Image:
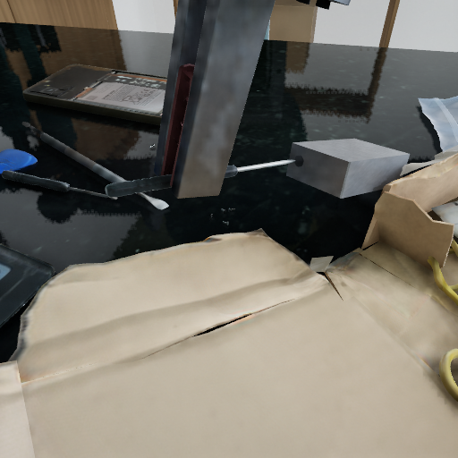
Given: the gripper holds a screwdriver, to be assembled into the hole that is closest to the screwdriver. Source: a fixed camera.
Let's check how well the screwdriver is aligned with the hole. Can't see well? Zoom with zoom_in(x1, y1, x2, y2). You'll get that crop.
zoom_in(230, 120, 330, 220)
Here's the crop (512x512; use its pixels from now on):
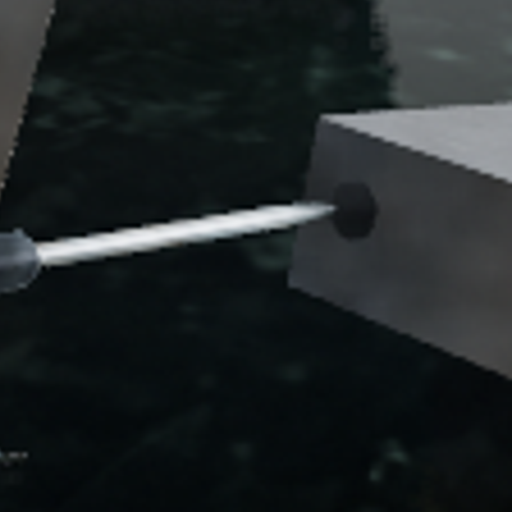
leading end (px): (332, 208)
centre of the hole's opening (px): (353, 210)
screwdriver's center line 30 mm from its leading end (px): (49, 254)
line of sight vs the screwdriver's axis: 48 degrees
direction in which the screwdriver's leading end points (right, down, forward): [0.84, -0.22, 0.50]
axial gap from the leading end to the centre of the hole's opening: 3 mm
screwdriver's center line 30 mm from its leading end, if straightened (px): (73, 236)
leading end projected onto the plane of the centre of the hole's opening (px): (355, 205)
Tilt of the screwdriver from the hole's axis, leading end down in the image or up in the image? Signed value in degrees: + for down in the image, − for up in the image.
-2
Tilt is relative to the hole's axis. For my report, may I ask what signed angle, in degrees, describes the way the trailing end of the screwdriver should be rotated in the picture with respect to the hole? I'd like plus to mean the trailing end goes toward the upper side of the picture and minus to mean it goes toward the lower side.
+2°
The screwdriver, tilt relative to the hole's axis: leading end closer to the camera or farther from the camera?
closer
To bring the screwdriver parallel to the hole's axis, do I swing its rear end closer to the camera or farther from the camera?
closer
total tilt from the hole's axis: 7 degrees
